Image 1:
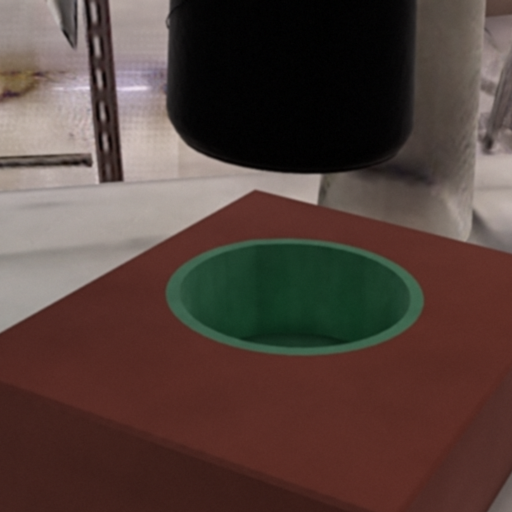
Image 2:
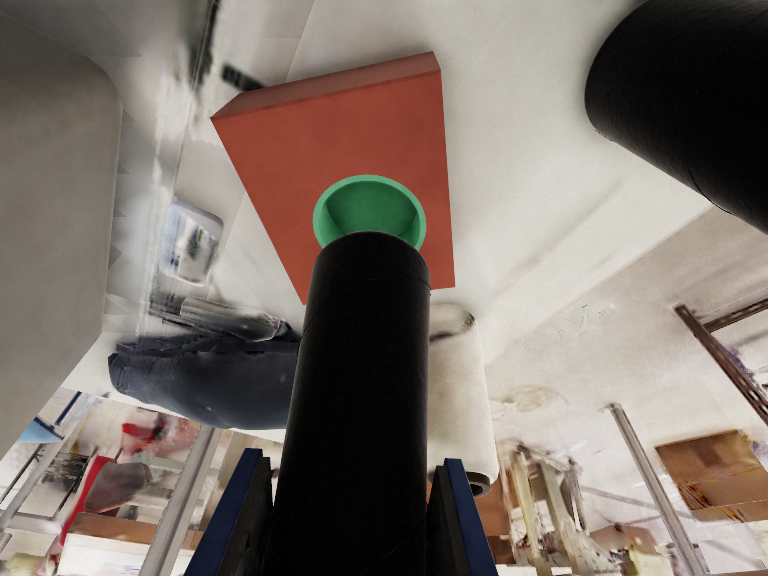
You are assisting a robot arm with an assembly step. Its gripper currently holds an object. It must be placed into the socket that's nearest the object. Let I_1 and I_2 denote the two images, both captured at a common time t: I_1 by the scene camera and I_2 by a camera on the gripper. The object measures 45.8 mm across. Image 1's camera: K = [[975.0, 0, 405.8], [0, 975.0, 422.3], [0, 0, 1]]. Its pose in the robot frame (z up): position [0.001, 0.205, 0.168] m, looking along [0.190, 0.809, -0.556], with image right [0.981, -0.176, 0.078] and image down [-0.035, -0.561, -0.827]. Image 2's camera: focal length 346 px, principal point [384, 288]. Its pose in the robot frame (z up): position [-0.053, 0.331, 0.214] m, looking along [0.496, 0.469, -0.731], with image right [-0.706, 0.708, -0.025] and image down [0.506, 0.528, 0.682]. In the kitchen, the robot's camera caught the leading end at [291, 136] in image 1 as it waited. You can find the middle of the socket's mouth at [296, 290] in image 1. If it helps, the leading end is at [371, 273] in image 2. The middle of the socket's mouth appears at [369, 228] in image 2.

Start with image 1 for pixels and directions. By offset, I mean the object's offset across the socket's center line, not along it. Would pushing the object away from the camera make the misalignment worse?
Yes

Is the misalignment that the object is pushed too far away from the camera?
Yes
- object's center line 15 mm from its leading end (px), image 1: [293, 54]
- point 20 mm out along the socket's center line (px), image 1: [297, 197]
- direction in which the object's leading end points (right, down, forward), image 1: [-0.10, 0.83, 0.55]
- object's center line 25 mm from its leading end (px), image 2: [367, 321]
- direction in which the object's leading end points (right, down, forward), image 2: [0.04, -0.69, 0.72]
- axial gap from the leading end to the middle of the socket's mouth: 3.12 cm
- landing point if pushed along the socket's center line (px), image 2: [375, 230]
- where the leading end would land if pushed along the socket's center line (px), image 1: [289, 285]

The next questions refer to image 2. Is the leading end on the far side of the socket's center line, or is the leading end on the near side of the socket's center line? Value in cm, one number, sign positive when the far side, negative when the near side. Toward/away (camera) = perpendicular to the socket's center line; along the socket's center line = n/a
+0.05
